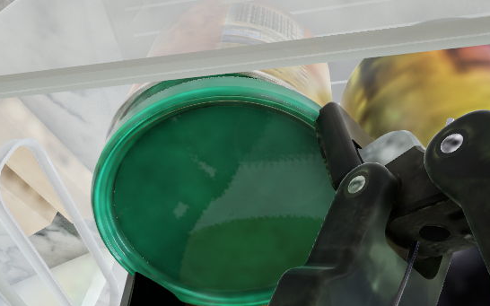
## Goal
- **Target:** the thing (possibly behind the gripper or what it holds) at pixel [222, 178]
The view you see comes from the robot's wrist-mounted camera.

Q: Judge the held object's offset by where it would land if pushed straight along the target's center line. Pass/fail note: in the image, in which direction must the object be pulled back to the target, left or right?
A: Left

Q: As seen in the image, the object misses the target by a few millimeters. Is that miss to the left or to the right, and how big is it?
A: To the right, 4.1 mm

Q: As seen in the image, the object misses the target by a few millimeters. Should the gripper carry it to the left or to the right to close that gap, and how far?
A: To the left, 4.1 mm

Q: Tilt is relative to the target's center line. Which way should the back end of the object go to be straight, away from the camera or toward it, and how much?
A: Away from the camera, 6.9 degrees.

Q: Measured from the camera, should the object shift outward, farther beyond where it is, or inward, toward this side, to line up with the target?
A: Outward

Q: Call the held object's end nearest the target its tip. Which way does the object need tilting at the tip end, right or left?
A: Right

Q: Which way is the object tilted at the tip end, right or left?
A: Left
